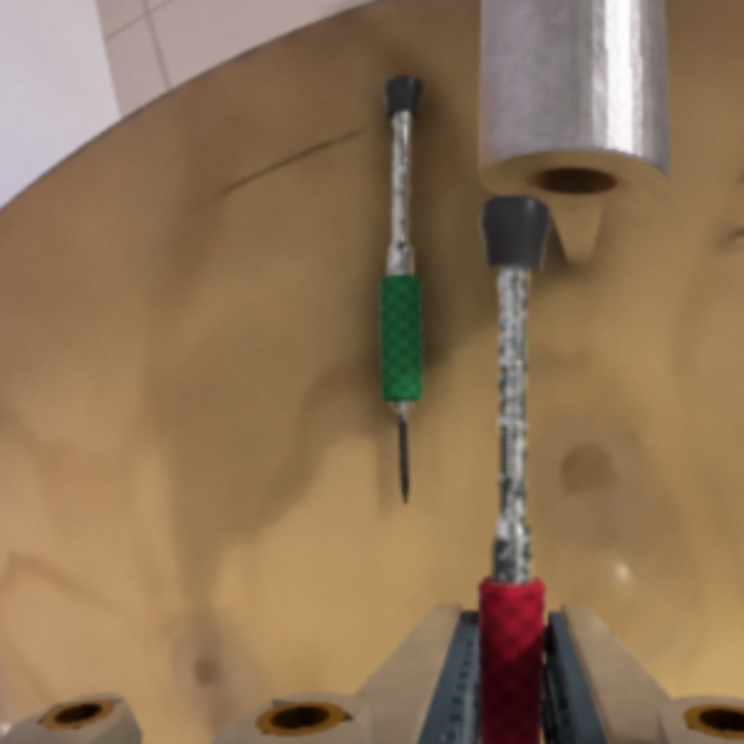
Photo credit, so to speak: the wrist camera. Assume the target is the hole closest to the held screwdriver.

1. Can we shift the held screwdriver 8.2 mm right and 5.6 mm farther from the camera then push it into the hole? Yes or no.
No. Swing the held screwdriver's tail end 2.4° farther from the camera, pivoting on its leading end. Then make that move, and push it straight in.
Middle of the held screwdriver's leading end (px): (515, 203)
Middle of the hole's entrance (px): (574, 181)
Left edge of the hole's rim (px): (530, 180)
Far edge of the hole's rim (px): (572, 194)
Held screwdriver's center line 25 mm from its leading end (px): (513, 374)
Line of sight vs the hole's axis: 70.7°
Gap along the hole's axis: 5.6 mm
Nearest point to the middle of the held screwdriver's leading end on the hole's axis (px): (574, 215)
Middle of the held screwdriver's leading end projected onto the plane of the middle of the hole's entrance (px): (515, 168)
